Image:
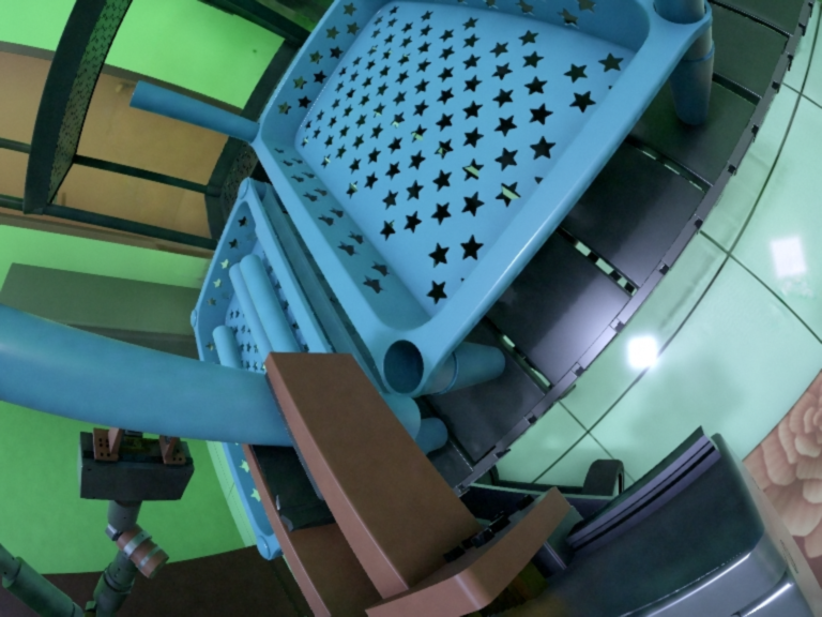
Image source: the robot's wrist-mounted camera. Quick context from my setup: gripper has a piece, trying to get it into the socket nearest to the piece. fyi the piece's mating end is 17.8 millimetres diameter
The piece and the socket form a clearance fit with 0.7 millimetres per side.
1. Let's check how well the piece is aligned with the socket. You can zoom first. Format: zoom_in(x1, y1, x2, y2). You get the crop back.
zoom_in(210, 260, 500, 550)
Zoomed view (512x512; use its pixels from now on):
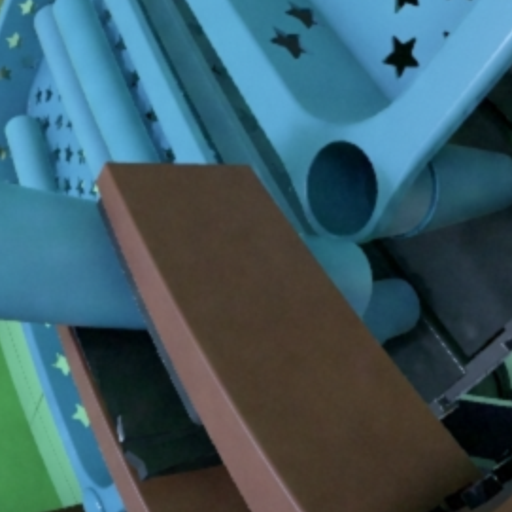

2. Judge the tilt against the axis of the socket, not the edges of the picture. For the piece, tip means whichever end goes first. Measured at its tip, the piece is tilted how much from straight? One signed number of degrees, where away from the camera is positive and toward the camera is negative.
-7°

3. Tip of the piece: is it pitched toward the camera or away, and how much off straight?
Toward, 7°

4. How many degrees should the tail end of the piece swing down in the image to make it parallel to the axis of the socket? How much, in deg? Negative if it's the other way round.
10

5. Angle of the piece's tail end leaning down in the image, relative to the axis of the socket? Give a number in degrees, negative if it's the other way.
-10

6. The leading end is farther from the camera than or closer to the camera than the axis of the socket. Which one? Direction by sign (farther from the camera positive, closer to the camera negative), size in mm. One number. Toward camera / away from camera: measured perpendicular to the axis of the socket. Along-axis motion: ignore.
-1.7

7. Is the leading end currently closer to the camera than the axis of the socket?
Yes

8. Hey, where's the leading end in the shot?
[344, 284]

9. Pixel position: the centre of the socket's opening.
[339, 188]

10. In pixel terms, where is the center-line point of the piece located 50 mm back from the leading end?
[95, 264]

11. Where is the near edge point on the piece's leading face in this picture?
[376, 282]

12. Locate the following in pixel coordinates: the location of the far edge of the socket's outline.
[305, 195]

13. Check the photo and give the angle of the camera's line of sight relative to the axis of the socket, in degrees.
42 degrees

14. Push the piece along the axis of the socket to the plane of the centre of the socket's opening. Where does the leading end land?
[357, 281]
